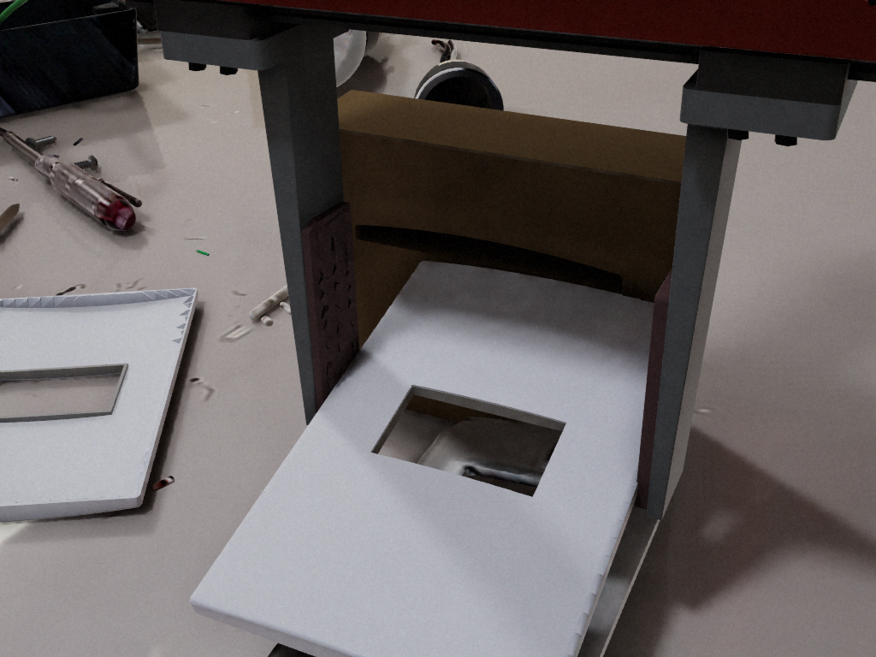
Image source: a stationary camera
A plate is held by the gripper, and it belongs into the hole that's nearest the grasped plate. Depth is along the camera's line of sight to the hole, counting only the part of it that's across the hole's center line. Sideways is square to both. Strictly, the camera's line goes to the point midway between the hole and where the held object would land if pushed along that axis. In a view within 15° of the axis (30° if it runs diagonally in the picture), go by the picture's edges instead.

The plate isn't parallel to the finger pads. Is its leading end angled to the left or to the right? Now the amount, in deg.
0°

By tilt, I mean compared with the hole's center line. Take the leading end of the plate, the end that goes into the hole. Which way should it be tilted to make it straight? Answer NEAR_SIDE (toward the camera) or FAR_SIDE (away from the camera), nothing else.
FAR_SIDE

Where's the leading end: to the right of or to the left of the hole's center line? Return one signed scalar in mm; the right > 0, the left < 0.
22

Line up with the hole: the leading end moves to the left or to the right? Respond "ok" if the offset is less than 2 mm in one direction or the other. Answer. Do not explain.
left

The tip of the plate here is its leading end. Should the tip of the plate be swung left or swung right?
It should be swung right.

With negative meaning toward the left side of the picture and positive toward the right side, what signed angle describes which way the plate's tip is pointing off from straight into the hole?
-6°
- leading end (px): (553, 287)
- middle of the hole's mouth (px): (481, 251)
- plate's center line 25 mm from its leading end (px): (521, 347)
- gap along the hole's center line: 4 mm
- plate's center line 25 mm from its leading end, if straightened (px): (520, 332)
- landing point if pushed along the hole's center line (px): (558, 280)
